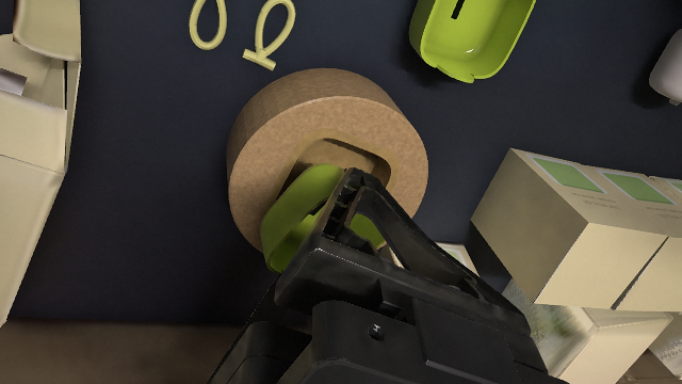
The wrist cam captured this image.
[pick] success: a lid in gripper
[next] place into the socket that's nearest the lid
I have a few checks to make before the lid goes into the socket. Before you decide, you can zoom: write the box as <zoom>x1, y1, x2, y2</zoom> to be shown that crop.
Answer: <zoom>210, 80, 460, 330</zoom>
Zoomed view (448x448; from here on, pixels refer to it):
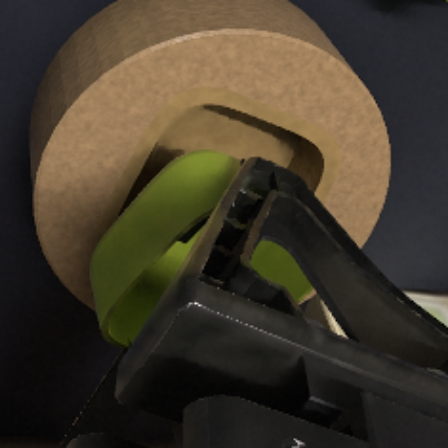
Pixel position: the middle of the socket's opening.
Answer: (219, 201)
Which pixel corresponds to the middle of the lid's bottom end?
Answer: (192, 223)
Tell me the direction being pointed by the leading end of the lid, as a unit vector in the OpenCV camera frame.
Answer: [-0.33, -0.67, 0.66]
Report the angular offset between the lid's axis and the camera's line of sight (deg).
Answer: 49
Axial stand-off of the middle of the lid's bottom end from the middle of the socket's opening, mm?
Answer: 13 mm
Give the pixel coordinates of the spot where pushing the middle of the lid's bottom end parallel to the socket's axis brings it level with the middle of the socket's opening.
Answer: (182, 192)
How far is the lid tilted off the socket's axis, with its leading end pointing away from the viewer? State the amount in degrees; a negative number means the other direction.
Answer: -11
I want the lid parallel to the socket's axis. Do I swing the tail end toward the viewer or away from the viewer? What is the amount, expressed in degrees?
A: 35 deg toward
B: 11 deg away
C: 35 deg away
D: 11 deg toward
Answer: D
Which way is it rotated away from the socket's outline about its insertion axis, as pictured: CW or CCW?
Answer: CW
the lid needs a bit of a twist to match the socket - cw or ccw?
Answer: ccw
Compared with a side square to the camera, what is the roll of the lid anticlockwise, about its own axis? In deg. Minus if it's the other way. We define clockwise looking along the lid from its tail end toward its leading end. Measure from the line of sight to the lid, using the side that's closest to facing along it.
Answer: 34
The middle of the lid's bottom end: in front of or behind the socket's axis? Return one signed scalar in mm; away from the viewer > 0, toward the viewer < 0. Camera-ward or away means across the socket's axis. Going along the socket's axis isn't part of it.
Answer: -6
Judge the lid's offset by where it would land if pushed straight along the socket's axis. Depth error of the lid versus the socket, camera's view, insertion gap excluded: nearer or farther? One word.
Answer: nearer
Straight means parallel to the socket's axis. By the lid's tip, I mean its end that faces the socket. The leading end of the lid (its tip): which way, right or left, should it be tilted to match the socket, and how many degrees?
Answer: Right, 3°
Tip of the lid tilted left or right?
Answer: Left
